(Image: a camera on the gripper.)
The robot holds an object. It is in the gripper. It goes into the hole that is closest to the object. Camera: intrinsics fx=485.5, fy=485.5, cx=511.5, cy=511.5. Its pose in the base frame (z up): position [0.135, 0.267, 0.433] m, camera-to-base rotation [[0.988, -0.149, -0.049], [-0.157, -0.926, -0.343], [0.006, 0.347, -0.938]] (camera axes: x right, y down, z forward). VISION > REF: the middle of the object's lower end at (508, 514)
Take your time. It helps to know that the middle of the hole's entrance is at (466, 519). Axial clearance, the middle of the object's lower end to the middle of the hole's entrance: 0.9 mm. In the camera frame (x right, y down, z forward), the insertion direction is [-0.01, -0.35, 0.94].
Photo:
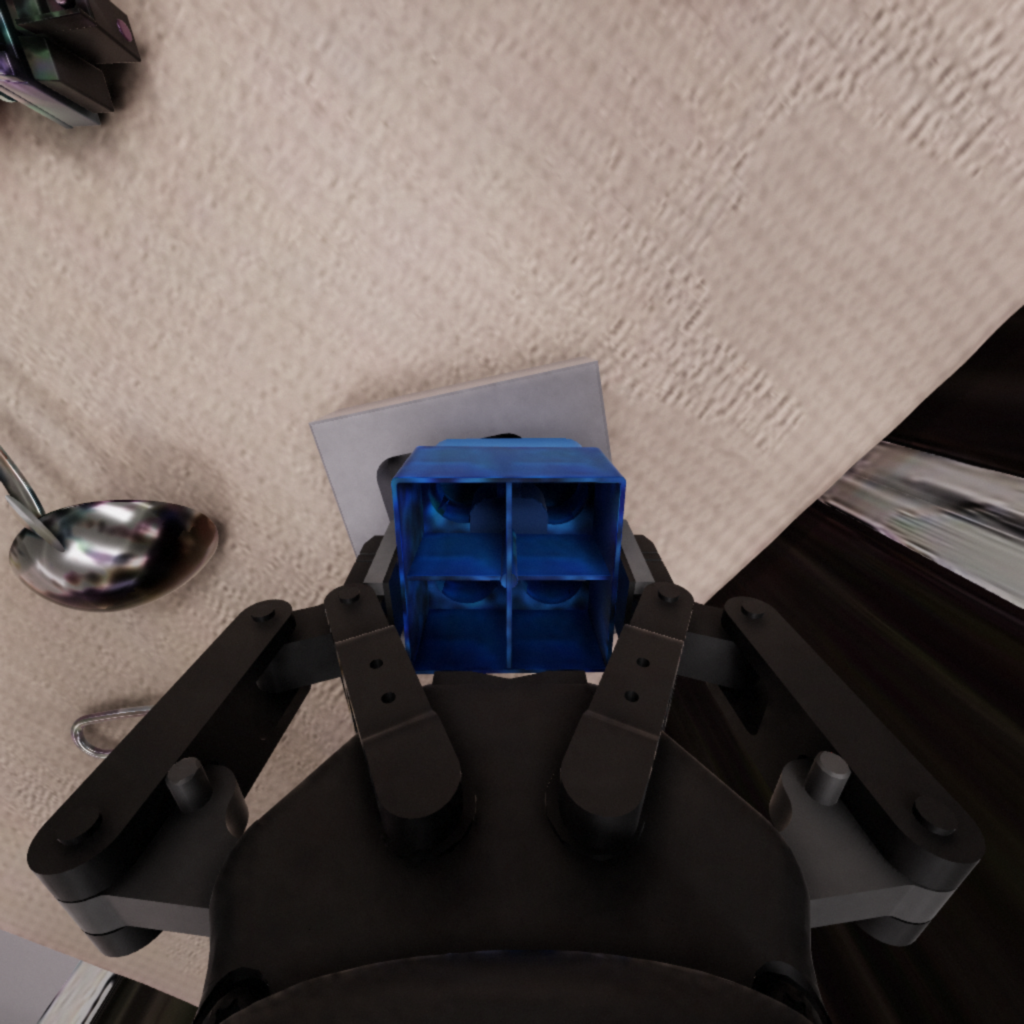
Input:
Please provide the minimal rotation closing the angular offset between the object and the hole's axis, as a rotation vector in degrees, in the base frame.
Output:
[0, 0, 0]
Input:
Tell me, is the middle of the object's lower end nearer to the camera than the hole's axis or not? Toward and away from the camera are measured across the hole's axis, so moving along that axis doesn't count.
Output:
Yes
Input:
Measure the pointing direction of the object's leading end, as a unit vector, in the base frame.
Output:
[0.00, -0.01, -1.00]
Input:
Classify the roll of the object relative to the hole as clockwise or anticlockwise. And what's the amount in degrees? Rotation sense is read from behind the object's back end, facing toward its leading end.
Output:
Clockwise, 11.8°
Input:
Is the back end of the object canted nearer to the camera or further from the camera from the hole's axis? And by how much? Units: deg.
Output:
Nearer, 0.5°
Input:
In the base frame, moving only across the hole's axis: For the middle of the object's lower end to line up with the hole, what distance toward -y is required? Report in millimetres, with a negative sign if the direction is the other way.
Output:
0
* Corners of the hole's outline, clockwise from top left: (370, 461), (526, 428), (554, 573), (414, 599)
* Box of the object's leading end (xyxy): [429, 438, 587, 583]
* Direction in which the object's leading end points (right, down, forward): [-0.01, -0.34, 0.94]
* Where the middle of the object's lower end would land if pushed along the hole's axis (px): (508, 513)
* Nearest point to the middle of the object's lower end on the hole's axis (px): (466, 520)
